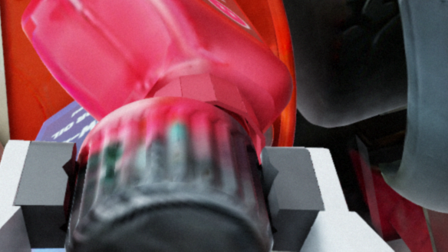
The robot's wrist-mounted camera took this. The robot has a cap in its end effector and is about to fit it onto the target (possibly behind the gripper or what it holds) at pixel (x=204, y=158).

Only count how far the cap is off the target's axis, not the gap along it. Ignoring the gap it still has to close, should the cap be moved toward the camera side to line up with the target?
No
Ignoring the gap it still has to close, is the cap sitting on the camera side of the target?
Yes
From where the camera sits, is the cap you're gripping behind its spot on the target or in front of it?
In front
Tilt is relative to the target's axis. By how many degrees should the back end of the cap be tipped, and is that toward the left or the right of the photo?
2°, toward the right.
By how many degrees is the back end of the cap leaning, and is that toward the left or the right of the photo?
2°, toward the left.
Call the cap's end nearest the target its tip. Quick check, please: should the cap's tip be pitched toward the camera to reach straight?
No
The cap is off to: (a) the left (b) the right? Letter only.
a
